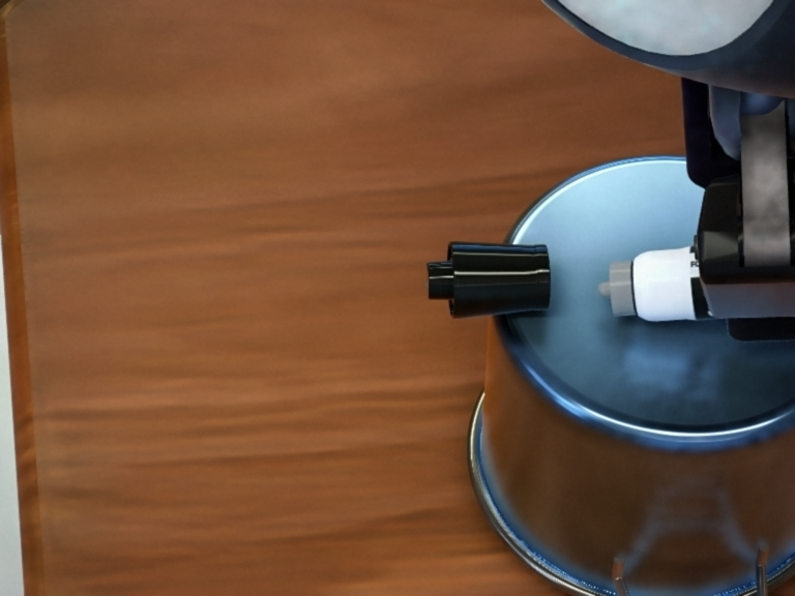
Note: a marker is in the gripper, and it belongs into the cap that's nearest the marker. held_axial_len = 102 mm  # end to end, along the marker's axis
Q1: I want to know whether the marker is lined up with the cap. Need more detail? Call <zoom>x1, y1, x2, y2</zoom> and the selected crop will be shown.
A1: <zoom>490, 200, 730, 440</zoom>
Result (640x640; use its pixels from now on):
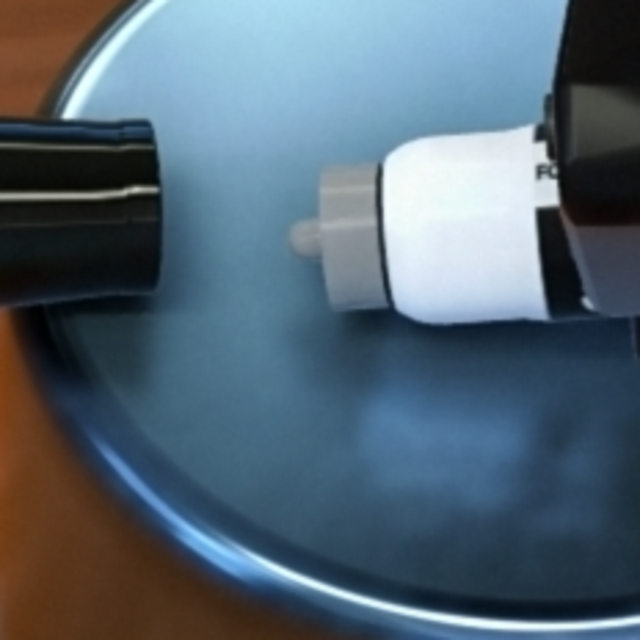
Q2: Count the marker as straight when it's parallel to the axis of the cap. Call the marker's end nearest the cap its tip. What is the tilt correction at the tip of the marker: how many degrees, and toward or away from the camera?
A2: 14° toward the camera
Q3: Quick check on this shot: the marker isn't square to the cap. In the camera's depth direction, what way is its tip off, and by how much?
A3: Away from the camera, 14°
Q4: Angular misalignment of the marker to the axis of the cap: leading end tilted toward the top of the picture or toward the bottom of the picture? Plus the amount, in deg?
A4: down, 2 deg
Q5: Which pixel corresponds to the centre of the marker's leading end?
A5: (286, 242)
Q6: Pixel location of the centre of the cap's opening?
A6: (152, 206)
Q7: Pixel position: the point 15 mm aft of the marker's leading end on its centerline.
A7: (455, 229)
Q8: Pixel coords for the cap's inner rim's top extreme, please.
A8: (149, 126)
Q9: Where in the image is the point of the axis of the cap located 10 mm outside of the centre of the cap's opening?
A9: (264, 202)
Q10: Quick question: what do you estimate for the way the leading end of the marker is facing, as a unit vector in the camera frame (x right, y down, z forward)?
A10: [-0.98, 0.07, 0.18]
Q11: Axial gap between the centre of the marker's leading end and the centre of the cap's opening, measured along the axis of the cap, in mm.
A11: 11.7 mm
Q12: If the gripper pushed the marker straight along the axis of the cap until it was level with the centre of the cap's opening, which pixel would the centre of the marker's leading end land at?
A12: (155, 246)
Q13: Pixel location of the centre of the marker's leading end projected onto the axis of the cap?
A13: (283, 201)
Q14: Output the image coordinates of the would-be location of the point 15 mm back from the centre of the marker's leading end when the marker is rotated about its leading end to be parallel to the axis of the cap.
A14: (454, 236)
